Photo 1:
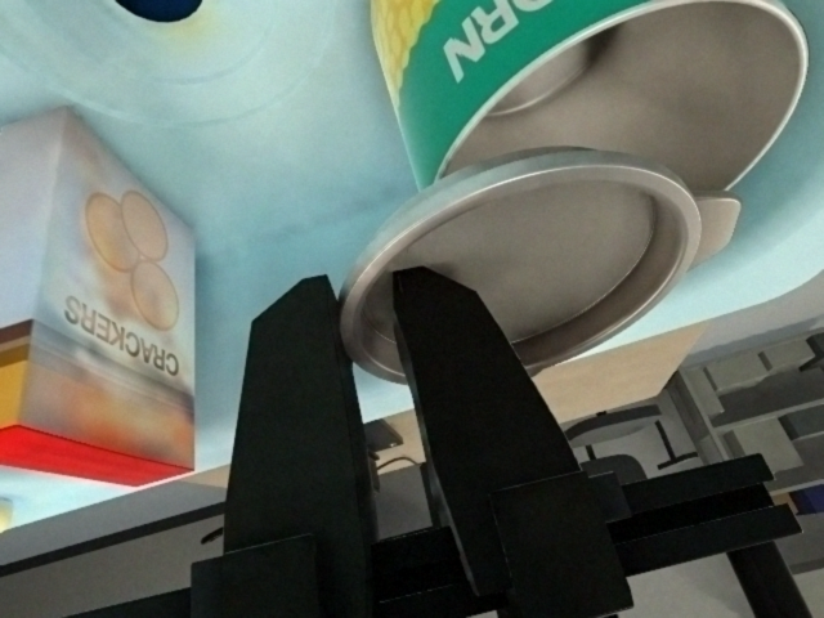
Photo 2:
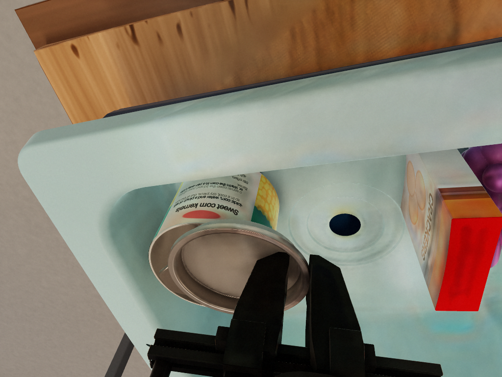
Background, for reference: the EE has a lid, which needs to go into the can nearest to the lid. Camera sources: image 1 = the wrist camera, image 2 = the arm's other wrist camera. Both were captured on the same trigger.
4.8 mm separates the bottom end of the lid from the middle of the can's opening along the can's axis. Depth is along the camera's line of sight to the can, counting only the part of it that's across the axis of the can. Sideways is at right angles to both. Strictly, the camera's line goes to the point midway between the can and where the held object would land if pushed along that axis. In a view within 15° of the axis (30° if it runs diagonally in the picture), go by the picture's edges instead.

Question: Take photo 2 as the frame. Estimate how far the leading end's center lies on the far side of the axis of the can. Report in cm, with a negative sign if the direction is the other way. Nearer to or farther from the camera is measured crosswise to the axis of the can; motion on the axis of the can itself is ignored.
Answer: -1.71
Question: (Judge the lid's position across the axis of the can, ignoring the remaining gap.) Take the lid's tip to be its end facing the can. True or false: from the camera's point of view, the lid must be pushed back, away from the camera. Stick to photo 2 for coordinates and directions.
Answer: True
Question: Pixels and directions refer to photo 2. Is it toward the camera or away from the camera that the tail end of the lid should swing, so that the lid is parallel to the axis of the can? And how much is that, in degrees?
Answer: 5° toward
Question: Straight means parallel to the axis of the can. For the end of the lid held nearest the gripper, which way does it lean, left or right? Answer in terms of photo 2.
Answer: right
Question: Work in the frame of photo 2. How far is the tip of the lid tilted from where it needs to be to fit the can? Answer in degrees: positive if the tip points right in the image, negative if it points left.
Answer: -2°
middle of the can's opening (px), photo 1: [604, 180]
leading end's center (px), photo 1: [502, 268]
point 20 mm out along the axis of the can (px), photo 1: [658, 280]
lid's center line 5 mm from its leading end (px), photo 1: [510, 290]
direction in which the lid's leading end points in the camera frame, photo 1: [-0.20, -0.82, 0.54]
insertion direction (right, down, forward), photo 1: [-0.22, -0.86, 0.46]
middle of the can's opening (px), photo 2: [208, 269]
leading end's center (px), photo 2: [240, 261]
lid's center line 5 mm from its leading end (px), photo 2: [239, 270]
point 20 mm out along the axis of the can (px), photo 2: [197, 303]
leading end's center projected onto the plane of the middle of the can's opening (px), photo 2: [242, 253]
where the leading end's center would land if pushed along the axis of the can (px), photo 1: [494, 248]
